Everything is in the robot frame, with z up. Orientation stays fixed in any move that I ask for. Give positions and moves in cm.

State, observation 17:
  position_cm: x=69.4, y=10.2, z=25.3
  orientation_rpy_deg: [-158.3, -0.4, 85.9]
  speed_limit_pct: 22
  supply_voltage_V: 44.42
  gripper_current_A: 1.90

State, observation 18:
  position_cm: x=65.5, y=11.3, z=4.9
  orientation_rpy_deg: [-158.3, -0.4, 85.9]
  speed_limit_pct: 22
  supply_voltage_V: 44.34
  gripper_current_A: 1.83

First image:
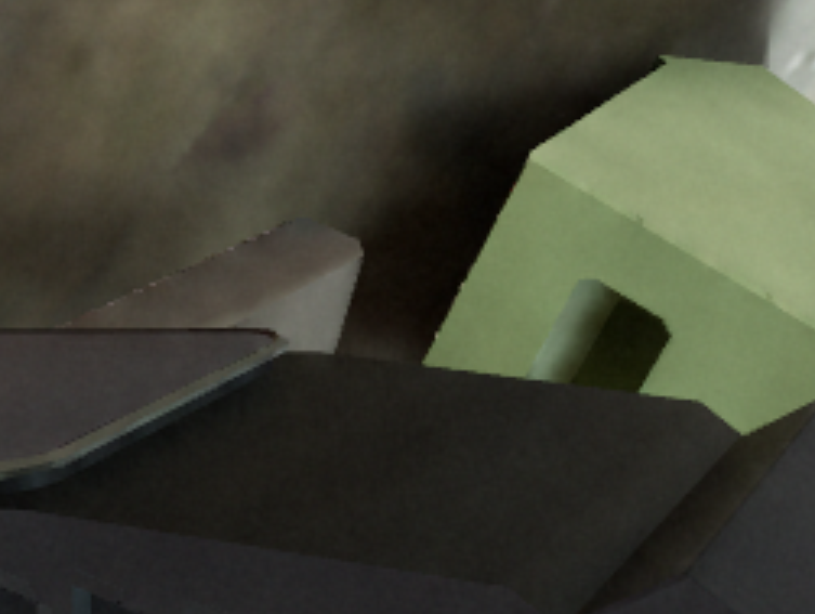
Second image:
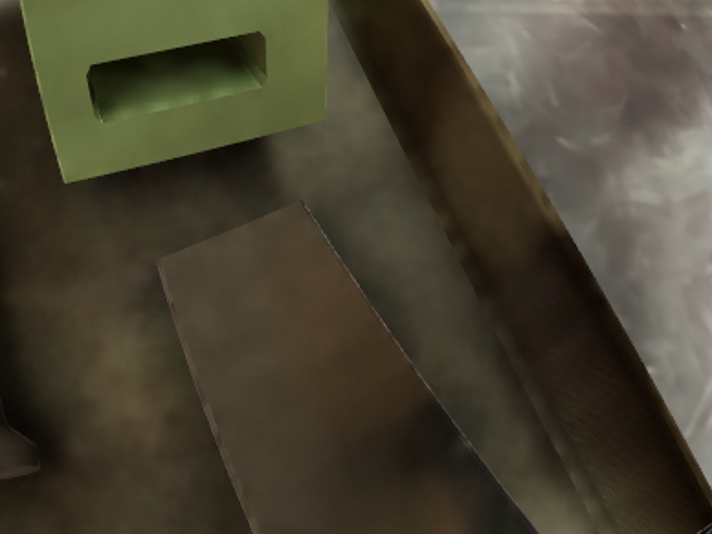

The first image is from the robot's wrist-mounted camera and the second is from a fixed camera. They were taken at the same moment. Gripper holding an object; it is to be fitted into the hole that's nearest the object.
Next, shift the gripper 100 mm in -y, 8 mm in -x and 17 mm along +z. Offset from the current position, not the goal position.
x=-0.8, y=-10.0, z=1.7
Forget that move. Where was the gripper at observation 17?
x=69.4, y=10.2, z=25.3
